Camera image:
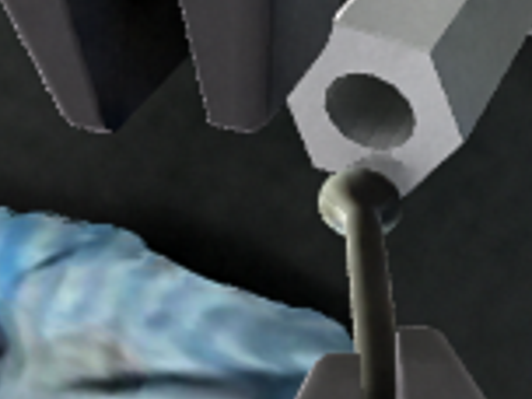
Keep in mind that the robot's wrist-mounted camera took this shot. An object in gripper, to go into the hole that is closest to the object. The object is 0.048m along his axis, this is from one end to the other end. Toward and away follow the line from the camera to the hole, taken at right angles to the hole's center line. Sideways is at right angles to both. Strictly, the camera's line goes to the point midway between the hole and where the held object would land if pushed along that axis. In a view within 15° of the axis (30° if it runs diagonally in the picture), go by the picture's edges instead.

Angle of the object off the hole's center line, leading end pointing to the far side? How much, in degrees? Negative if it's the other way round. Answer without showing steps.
14

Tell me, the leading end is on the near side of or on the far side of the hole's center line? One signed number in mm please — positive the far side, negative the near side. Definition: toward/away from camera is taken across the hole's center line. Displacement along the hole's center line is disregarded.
7.0

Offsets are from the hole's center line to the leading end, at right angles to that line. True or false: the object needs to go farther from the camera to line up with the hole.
False

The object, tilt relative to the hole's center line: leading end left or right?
Left

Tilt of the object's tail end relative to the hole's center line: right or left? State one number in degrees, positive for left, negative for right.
-17

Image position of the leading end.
(360,198)

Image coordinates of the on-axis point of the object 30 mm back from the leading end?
(368,395)

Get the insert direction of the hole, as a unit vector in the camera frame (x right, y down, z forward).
[0.36, -0.37, 0.85]

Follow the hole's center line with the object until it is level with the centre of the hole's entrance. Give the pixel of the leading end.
(370,183)
